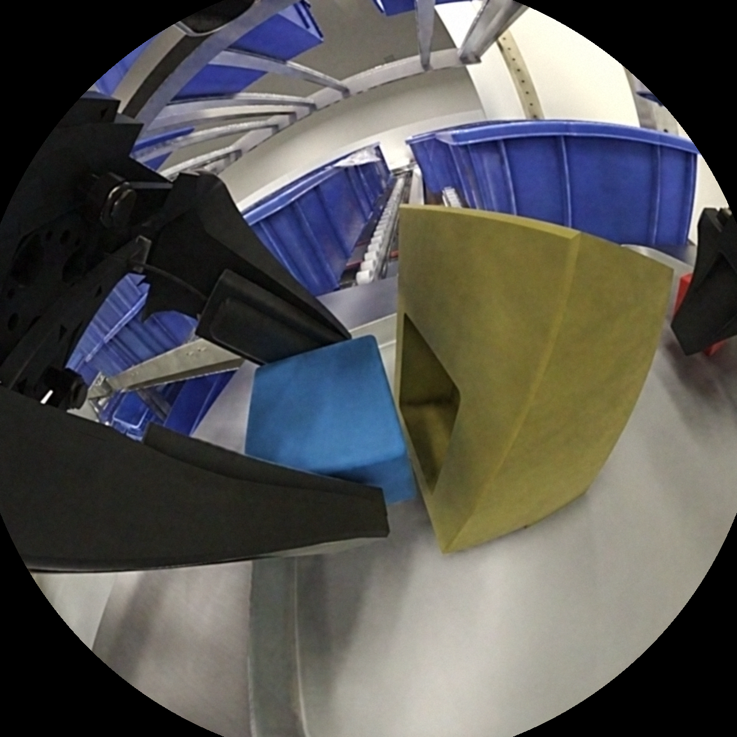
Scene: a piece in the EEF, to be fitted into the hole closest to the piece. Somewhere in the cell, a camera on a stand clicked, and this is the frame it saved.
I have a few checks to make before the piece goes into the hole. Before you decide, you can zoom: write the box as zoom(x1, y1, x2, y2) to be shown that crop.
zoom(130, 260, 550, 680)
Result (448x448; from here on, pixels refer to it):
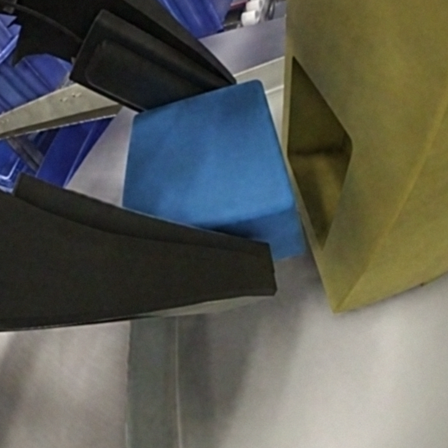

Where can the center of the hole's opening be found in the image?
[308, 151]

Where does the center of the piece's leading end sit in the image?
[285, 169]

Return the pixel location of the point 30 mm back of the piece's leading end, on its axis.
[179, 195]

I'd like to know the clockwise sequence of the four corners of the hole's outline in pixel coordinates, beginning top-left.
[292, 53], [354, 143], [321, 253], [286, 155]

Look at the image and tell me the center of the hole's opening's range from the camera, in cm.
8.1 cm

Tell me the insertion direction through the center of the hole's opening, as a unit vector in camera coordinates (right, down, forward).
[0.99, -0.11, 0.12]

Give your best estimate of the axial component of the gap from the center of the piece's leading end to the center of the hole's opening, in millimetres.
7.6 mm

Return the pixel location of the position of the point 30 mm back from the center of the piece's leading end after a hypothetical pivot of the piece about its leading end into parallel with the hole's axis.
[171, 183]

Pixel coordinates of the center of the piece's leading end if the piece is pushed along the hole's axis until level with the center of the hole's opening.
[313, 165]

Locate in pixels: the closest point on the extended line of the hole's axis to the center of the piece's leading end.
[282, 155]

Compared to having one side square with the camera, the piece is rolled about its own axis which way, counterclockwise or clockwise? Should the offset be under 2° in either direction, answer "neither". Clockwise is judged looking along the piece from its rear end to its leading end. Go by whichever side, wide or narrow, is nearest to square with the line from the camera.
counterclockwise

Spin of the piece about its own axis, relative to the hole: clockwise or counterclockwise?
clockwise

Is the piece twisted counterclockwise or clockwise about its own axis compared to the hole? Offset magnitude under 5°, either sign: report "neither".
clockwise

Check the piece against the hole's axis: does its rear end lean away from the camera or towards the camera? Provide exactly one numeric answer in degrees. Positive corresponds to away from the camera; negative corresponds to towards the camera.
10.8

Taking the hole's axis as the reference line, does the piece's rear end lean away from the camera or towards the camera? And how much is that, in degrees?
away, 10.8°

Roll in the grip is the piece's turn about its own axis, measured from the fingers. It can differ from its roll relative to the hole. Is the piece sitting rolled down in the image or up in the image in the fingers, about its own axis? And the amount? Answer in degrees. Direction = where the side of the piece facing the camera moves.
down, 1.3°

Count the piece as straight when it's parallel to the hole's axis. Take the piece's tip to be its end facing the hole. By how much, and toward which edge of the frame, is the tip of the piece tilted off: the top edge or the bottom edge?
7.4° toward the top edge
